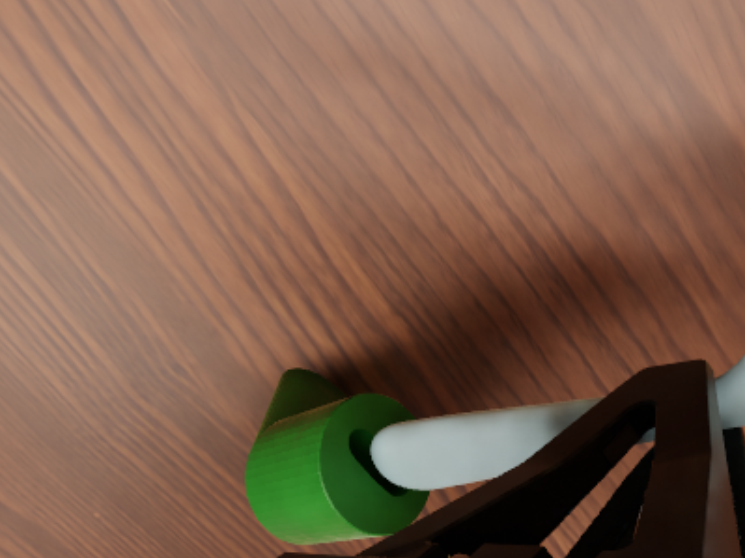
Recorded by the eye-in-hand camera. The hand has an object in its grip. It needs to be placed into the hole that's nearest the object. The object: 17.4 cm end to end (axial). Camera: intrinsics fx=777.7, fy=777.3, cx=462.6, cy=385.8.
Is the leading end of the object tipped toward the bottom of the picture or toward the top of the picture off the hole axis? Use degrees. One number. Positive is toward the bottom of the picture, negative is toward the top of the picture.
-2
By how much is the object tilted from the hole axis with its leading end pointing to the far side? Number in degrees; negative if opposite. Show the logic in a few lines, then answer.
Leading end at (379, 462)
50 mm back along its center line: (539, 436)
If it were straight, that would be at (516, 432)
The difference has a component of 24.5 px to the far side
At about 2.85 px/mm, that's 24.5 / 2.85 = 8.6 mm
Its back end leans asin(8.6 / 50) = 10° that way, so its leading end points to the near side
=> -10
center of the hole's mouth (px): (379, 463)
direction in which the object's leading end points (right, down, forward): [-0.81, 0.18, 0.56]
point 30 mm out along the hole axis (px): (455, 446)
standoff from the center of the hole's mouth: 0.2 mm
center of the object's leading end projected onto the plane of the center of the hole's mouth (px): (378, 462)
